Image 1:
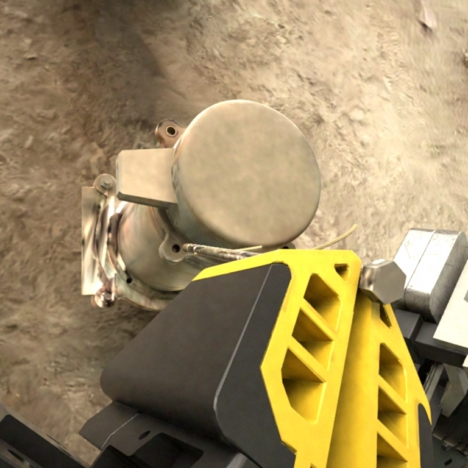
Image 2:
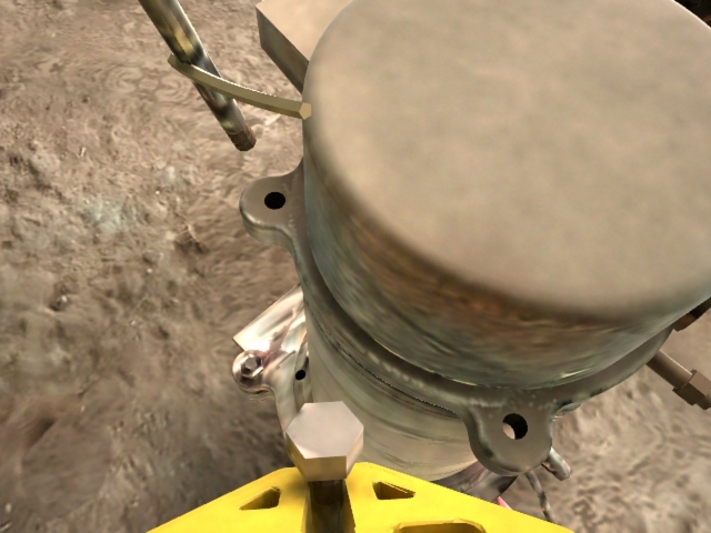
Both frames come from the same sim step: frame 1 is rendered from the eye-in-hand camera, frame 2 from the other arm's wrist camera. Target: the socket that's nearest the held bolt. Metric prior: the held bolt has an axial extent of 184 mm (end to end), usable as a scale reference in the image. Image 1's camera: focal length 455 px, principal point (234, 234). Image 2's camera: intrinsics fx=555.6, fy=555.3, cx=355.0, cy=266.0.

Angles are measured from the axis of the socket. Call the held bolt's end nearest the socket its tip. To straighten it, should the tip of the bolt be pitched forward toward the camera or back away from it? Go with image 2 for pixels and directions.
The tip should be pitched forward toward the camera.

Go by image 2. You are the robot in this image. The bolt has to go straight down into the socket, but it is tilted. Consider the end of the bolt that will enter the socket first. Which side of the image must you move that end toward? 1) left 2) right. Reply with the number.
1

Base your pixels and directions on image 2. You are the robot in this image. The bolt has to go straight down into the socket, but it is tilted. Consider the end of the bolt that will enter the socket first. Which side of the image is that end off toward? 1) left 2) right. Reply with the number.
2

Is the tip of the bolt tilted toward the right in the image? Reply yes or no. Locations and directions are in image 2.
yes

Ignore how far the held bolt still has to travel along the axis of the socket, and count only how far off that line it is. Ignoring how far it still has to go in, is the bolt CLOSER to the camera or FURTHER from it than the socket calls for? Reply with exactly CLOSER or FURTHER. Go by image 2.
CLOSER

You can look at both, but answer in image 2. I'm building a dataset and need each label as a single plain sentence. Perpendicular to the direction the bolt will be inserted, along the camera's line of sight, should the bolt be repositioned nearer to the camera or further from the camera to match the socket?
It should be repositioned further from the camera.

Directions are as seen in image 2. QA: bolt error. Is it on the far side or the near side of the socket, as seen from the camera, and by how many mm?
Near side, 1 mm

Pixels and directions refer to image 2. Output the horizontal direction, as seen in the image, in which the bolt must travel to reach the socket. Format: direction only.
right
